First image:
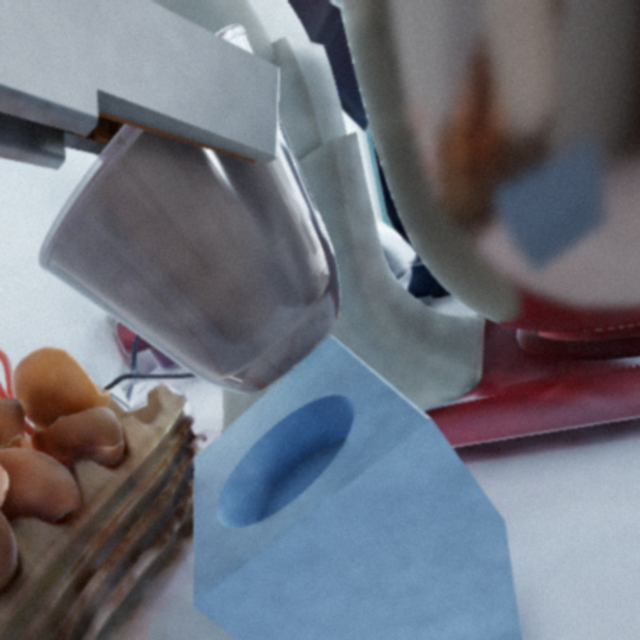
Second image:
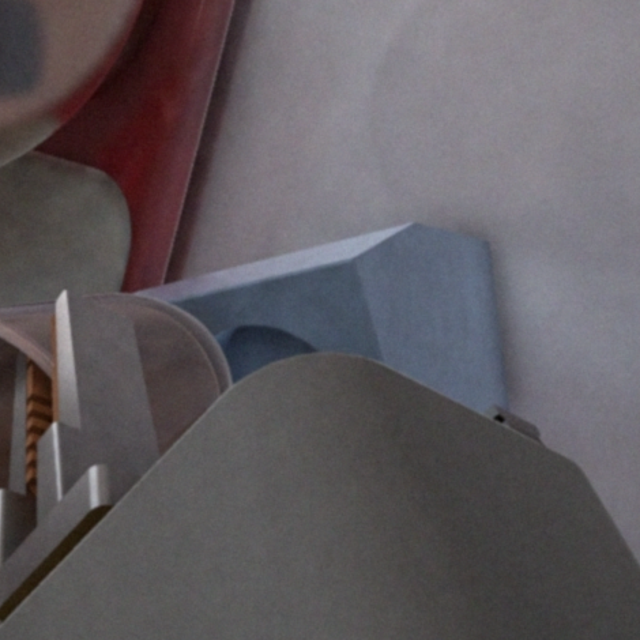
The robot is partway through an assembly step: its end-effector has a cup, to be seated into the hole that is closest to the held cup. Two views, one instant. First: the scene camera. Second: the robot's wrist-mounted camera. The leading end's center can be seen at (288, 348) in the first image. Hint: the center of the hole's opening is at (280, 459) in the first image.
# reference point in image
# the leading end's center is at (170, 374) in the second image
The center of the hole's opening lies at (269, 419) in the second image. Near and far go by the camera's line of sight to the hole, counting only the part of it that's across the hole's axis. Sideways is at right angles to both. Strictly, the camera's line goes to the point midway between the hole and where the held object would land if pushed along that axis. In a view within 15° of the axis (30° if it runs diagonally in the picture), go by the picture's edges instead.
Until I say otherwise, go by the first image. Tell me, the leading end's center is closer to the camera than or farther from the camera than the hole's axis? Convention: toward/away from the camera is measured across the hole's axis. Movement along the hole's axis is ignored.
farther

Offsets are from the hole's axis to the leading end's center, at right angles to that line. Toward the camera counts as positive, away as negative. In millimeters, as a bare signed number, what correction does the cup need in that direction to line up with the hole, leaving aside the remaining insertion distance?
7.3
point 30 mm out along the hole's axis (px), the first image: (215, 390)
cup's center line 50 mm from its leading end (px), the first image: (169, 201)
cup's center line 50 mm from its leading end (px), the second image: (35, 452)
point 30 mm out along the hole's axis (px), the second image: (209, 465)
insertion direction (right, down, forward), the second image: [0.59, -0.35, 0.73]
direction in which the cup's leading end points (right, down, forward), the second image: [0.60, -0.34, 0.73]
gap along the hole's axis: 22.2 mm
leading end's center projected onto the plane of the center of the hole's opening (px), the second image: (217, 346)
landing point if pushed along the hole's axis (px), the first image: (331, 401)

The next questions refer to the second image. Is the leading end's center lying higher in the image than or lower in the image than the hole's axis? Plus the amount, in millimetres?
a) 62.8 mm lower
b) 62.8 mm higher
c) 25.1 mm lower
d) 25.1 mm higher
d

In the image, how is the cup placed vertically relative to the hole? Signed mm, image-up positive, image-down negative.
+25.1 mm
